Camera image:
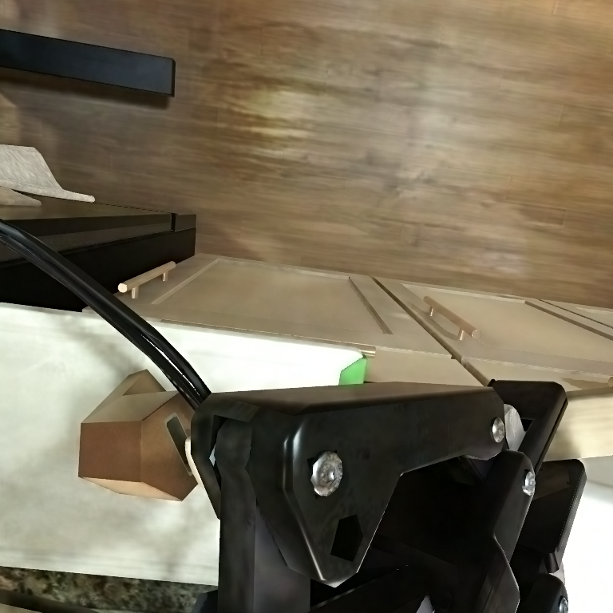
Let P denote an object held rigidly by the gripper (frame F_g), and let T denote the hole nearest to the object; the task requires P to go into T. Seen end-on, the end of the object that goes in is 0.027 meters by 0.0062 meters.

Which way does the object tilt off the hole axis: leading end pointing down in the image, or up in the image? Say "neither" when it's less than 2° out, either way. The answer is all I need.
down
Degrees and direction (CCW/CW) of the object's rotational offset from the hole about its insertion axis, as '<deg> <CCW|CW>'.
4 CW
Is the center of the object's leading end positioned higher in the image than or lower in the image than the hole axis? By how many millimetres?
8.5 mm lower
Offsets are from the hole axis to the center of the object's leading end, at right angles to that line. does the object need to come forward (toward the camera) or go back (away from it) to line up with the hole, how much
back, 3.0 mm
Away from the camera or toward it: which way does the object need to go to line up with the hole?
away
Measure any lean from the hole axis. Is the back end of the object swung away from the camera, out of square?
Yes
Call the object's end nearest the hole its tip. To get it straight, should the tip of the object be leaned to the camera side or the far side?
Lean it 8° to the far side.
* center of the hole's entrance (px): (182, 444)
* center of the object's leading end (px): (192, 463)
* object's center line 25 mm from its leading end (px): (238, 459)
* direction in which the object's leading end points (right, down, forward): [-0.90, 0.23, 0.38]
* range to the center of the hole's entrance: 21.4 cm
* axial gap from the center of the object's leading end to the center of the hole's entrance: 12.2 mm
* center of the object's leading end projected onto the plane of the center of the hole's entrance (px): (175, 462)
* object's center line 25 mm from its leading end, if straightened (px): (233, 465)
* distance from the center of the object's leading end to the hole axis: 9.0 mm
